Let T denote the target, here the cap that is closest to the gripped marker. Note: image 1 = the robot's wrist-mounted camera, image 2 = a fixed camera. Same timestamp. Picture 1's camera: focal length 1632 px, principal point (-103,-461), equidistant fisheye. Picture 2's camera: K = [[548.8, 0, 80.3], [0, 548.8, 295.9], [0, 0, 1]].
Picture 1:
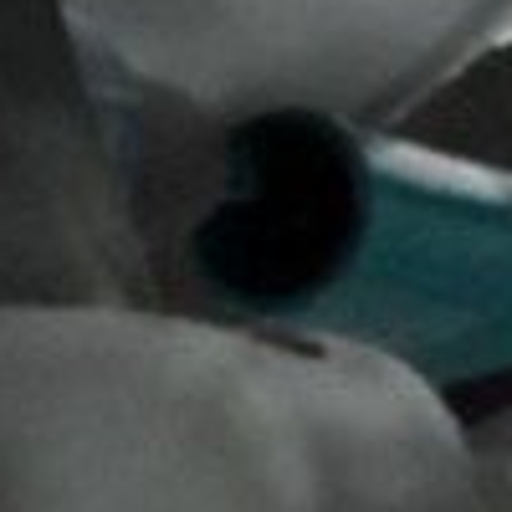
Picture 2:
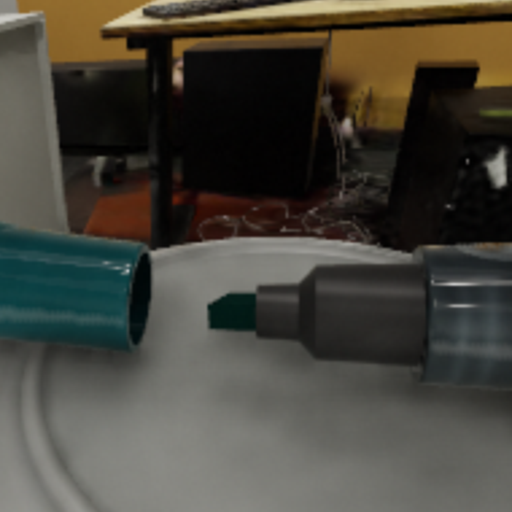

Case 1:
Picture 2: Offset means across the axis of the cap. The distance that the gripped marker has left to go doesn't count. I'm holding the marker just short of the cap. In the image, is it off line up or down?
down
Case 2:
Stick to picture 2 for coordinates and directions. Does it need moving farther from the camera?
Yes.
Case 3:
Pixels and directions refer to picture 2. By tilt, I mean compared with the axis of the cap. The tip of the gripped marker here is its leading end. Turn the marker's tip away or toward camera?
toward
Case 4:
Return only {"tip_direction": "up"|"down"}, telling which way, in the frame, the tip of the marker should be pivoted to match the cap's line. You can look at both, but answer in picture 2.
{"tip_direction": "up"}
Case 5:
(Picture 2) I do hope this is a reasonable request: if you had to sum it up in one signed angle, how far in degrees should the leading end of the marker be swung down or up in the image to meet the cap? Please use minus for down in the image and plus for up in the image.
+6°
